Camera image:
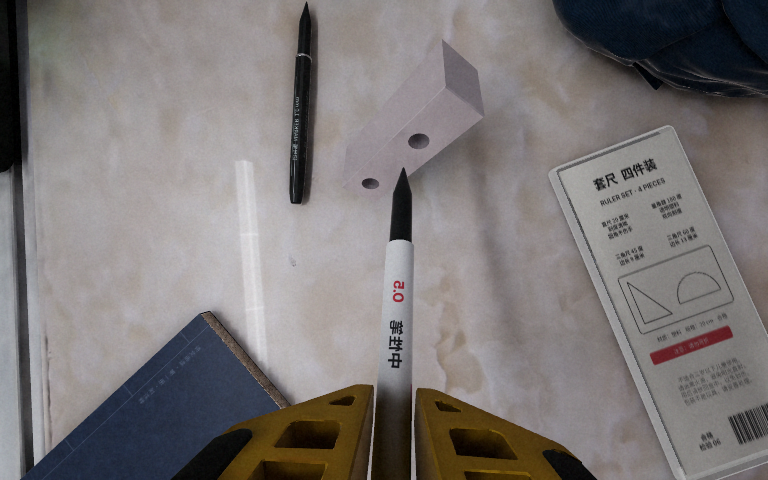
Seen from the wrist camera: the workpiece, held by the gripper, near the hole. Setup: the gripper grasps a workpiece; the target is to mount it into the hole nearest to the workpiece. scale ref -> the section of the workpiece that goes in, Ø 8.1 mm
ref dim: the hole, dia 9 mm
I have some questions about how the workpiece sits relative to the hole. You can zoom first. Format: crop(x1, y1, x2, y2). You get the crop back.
crop(350, 120, 470, 240)
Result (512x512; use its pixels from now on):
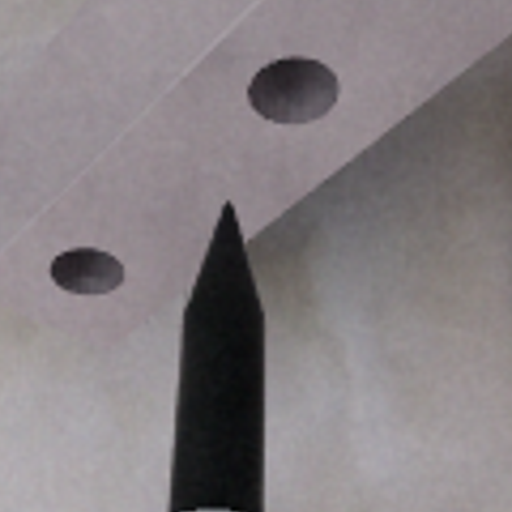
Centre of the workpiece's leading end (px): [228, 201]
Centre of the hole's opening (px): [293, 92]
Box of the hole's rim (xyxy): [247, 56, 339, 125]
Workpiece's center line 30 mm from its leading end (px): [218, 445]
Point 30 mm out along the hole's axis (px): [298, 342]
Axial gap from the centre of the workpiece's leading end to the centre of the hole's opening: 7.8 mm
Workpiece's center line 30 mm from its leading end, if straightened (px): [226, 458]
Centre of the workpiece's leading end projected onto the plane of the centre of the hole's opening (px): [229, 143]
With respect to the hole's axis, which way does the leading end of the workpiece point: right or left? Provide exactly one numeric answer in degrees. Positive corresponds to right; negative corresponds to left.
1
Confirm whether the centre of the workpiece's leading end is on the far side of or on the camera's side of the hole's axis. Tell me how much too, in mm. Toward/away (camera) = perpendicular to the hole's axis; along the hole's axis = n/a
Far side, 6.8 mm
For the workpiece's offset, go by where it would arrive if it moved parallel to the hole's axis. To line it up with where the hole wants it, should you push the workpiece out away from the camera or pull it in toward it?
Pull in
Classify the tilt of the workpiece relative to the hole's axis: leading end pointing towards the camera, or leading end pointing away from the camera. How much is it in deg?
Away, 4 degrees
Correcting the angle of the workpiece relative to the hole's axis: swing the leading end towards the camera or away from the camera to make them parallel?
Towards
